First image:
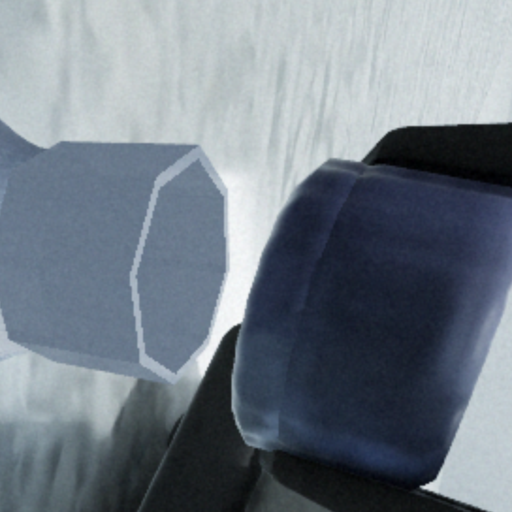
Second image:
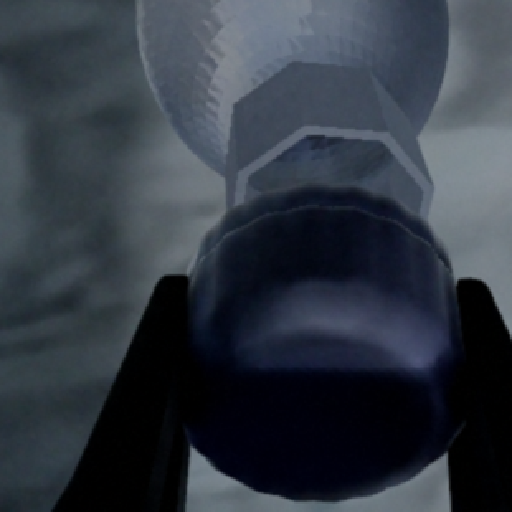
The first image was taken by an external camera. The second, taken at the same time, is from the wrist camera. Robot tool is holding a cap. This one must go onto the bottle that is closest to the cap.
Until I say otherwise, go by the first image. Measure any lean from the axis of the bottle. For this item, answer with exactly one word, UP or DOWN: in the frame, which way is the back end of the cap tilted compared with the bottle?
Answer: DOWN
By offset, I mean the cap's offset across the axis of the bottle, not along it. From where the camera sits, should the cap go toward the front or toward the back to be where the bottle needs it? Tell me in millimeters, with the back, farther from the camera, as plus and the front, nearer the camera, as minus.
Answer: -1.5 mm
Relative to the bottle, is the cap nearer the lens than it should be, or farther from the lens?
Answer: Farther
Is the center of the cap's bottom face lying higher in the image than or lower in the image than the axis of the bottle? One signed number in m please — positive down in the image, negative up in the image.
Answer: 0.0030
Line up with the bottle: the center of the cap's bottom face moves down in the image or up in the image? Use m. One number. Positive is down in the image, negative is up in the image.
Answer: -0.0030
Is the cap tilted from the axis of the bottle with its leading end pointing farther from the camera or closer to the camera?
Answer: Closer
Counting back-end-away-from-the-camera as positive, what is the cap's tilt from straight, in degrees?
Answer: 5 degrees
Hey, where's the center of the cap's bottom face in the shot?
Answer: (278, 308)
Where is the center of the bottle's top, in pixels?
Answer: (186, 272)
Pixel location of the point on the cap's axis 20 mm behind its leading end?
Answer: (445, 347)
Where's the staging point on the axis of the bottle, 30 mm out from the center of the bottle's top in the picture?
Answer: (431, 300)
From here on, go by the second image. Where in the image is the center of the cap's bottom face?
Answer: (320, 280)
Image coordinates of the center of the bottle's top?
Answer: (331, 215)
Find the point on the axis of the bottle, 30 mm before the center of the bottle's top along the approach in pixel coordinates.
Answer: (358, 351)
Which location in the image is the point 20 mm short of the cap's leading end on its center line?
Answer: (323, 392)
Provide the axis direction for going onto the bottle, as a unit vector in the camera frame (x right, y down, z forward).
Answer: [-0.10, -0.50, 0.86]
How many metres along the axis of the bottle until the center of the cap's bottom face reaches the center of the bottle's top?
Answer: 0.0125 m
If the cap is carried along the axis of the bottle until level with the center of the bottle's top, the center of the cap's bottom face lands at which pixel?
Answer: (311, 228)
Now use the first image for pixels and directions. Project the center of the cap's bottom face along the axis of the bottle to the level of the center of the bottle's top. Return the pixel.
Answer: (187, 296)
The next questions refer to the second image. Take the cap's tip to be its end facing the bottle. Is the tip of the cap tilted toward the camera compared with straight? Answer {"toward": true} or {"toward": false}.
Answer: {"toward": true}
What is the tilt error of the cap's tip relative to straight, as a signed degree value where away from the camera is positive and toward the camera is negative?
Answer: -5°
